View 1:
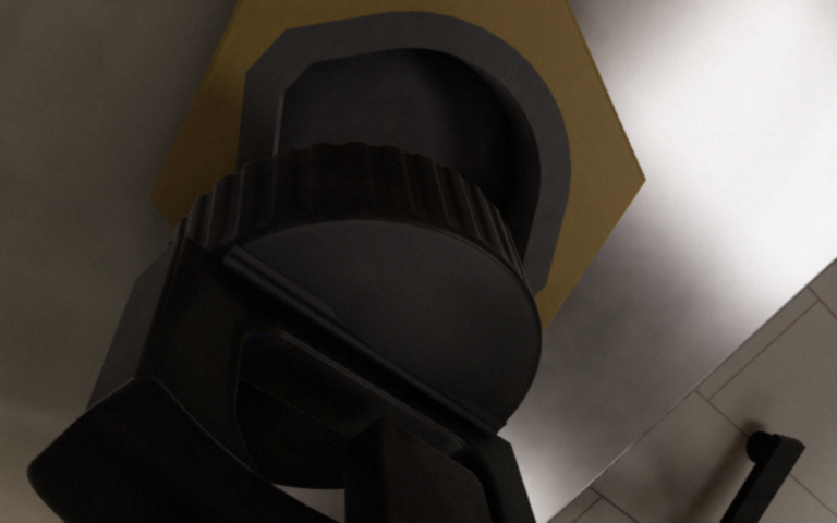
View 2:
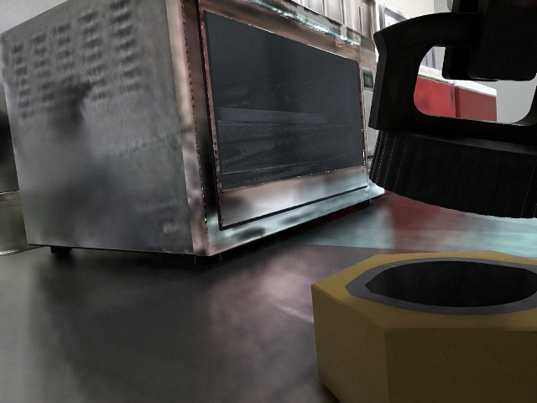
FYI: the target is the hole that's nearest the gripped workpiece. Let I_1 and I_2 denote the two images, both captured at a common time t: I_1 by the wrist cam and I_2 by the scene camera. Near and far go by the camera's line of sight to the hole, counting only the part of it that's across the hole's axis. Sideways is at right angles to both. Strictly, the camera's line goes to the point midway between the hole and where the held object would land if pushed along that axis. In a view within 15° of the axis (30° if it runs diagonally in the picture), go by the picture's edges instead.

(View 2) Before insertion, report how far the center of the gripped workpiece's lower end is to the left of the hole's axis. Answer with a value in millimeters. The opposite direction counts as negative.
-2.8

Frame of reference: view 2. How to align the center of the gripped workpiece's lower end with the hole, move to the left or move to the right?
Left

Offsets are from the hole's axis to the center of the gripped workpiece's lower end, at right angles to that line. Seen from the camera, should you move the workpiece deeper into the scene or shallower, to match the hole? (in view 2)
Deeper

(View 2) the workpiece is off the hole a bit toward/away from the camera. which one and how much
toward, 20.3 mm

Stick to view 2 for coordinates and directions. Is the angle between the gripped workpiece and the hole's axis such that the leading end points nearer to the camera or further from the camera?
Further

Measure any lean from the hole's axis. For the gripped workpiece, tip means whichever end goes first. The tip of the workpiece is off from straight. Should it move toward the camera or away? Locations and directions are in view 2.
toward

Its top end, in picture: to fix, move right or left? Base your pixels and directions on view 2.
left
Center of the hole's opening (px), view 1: (409, 189)
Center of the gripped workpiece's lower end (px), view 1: (345, 294)
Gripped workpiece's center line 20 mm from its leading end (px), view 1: (350, 367)
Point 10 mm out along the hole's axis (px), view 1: (414, 199)
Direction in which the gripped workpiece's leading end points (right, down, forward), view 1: [-0.13, -0.60, 0.79]
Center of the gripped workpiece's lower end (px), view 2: (452, 191)
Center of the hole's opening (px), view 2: (450, 280)
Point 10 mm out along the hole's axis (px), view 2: (449, 259)
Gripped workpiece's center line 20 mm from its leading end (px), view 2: (464, 142)
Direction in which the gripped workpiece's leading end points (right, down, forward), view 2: [-0.11, 0.95, 0.28]
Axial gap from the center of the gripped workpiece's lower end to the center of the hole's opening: 43.7 mm
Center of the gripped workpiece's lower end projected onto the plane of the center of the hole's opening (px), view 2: (457, 294)
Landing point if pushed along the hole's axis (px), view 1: (341, 226)

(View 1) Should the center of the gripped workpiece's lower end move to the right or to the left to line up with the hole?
Right

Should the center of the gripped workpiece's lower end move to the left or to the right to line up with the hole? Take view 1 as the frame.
Right

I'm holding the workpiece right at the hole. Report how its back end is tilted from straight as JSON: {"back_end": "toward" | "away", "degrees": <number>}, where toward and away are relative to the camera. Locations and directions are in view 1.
{"back_end": "away", "degrees": 15}

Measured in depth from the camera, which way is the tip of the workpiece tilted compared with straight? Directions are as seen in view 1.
Toward the camera
